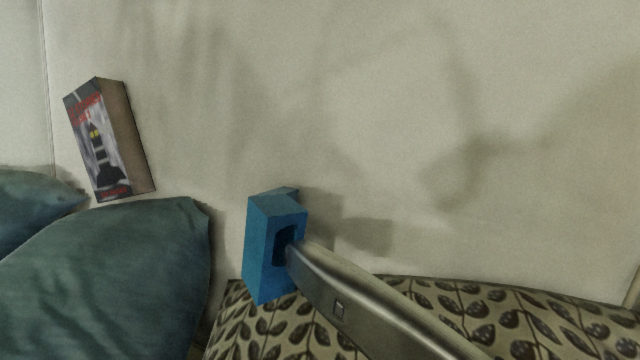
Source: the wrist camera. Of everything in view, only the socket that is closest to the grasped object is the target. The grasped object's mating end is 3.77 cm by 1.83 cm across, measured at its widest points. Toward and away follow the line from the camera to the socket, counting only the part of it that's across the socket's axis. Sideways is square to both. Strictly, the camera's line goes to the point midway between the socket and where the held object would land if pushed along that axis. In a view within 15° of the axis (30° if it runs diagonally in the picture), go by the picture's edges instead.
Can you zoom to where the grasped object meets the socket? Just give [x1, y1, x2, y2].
[240, 130, 470, 360]
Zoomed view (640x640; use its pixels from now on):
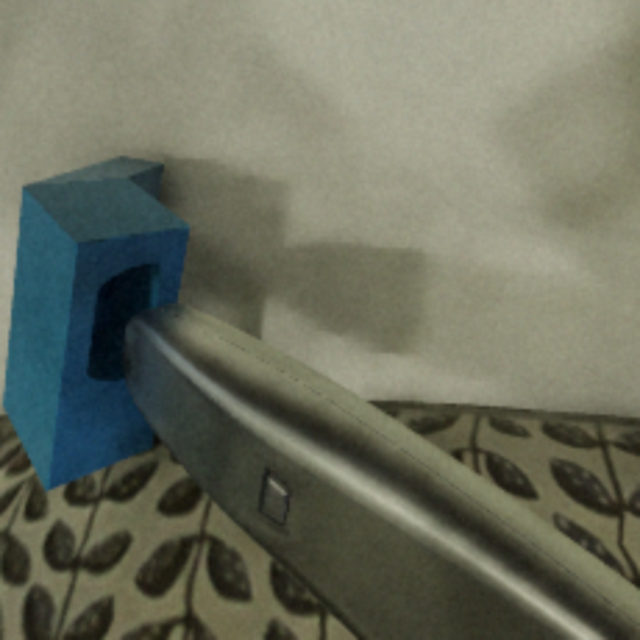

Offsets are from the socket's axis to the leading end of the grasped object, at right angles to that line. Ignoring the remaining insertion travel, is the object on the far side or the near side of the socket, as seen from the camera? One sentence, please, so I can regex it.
It is on the far side.

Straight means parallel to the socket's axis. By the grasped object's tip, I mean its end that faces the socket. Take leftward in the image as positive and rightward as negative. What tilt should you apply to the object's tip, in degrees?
-6°

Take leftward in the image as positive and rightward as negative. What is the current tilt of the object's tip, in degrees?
6°

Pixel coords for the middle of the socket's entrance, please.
(124, 325)

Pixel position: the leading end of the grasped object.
(135, 337)

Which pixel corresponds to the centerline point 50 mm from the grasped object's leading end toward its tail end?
(243, 431)

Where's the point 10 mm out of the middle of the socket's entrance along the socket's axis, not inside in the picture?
(140, 343)

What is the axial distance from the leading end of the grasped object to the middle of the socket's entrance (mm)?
2 mm

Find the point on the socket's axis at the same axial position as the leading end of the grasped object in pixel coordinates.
(128, 329)

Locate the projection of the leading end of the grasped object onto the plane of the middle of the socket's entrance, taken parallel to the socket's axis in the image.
(132, 333)
